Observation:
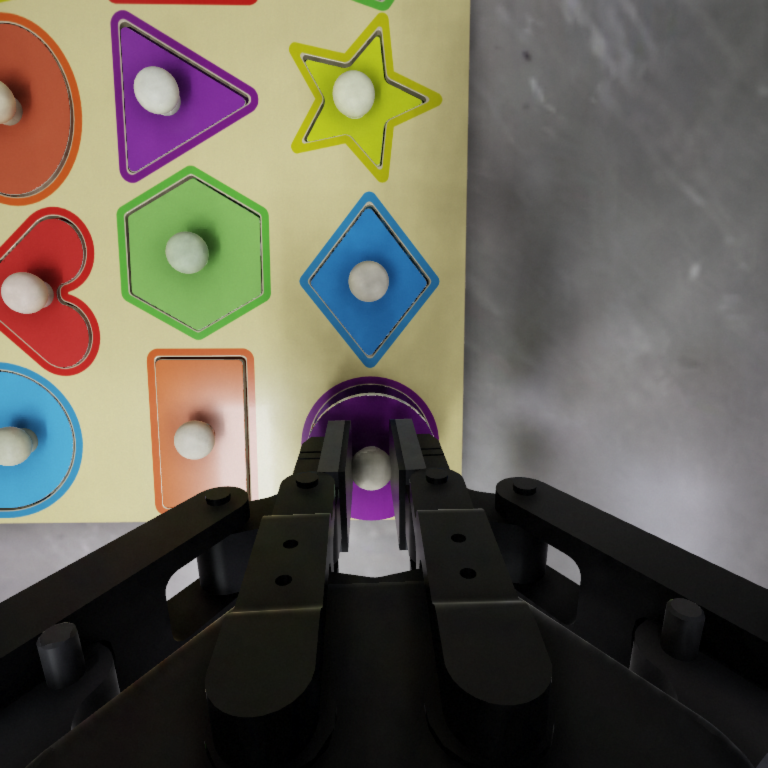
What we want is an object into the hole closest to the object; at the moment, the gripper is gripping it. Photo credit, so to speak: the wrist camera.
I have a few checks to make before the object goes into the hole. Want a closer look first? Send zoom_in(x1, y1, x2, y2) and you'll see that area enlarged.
zoom_in(290, 330, 500, 540)
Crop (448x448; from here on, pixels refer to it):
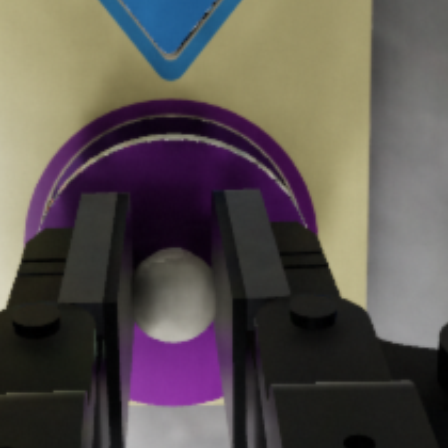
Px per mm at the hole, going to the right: 6.0
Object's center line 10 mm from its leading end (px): [173, 293]
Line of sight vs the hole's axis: 14°
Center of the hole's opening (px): [171, 245]
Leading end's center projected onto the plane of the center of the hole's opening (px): [173, 242]
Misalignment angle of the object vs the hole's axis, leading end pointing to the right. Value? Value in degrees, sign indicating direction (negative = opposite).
0
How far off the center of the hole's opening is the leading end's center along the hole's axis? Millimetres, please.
Can't tell exactly from nearly end-on: about 13 to 33 mm. A side view would help.
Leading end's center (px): [173, 269]
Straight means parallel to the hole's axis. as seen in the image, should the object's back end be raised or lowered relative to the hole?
it should be raised.
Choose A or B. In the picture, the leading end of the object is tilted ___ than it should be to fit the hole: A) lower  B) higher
B
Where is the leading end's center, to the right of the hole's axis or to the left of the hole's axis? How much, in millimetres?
Right, 0.3 mm
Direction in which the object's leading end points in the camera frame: [-0.02, -0.22, 0.98]
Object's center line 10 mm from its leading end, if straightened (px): [173, 287]
